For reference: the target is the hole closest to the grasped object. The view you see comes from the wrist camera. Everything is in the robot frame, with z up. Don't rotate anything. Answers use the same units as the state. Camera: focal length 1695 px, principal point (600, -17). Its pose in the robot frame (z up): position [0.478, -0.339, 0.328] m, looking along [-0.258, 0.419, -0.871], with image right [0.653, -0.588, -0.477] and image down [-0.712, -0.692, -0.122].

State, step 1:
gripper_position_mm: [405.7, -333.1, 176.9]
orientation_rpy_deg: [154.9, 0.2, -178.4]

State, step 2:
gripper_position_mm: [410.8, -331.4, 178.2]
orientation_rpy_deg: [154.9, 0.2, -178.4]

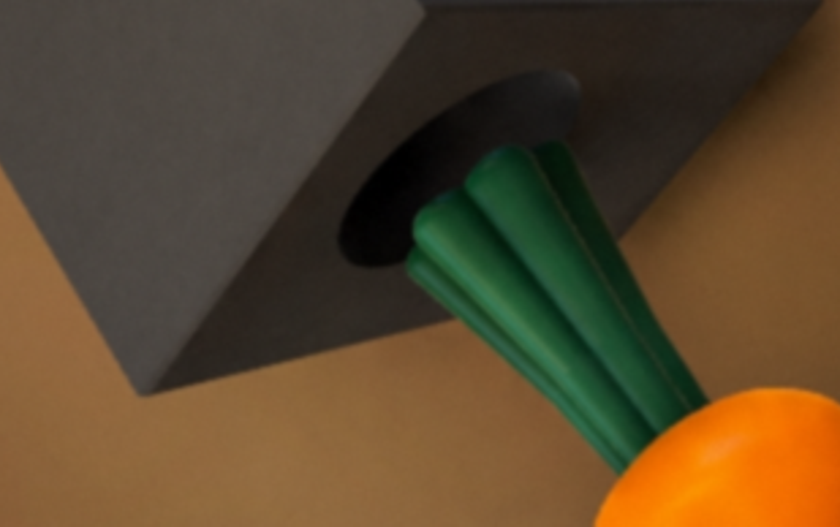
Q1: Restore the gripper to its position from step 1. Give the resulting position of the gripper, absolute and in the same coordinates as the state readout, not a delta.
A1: [405.7, -333.1, 176.9]
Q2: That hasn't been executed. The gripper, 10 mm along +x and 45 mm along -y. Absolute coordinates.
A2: [420.8, -376.4, 178.2]
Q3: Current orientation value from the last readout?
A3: [154.9, 0.2, -178.4]
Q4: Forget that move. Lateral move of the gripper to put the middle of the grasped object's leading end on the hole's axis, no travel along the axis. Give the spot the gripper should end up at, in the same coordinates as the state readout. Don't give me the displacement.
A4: [410.2, -331.4, 176.3]
